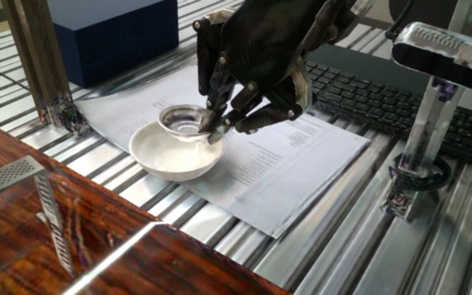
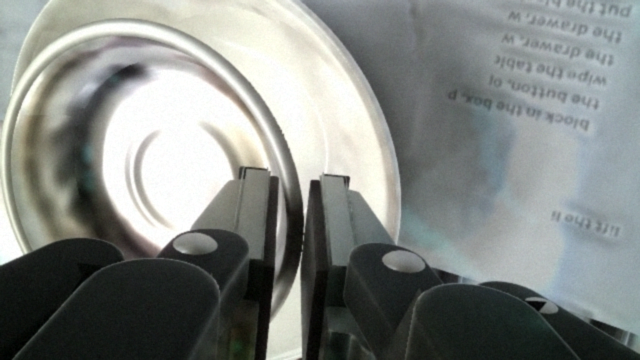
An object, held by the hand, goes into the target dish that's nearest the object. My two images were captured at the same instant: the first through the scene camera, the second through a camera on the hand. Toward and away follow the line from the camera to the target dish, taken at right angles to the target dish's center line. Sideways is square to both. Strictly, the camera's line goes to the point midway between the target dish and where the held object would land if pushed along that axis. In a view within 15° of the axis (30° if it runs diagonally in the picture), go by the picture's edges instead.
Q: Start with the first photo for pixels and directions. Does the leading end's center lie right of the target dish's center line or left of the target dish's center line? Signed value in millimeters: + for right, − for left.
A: 12.1
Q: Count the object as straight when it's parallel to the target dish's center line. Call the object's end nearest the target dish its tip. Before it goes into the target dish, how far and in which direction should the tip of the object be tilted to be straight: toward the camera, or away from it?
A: 4° away from the camera
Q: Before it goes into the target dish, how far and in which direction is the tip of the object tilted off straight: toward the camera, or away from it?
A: 4° toward the camera
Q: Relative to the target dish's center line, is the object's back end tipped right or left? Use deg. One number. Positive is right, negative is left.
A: 4
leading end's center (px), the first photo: (188, 131)
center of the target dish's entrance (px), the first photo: (177, 142)
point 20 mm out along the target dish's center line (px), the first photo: (176, 127)
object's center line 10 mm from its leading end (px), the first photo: (189, 123)
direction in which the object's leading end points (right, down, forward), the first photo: [-0.11, 0.84, 0.53]
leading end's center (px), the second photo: (183, 179)
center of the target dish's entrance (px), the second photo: (183, 179)
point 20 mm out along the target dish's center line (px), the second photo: (128, 212)
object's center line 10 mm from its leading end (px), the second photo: (154, 193)
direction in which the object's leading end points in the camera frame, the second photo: [0.38, -0.26, 0.89]
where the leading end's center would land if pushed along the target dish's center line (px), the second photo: (221, 157)
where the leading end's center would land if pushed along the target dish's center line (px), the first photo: (189, 142)
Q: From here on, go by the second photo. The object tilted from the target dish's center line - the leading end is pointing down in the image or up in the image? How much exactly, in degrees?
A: 4° down
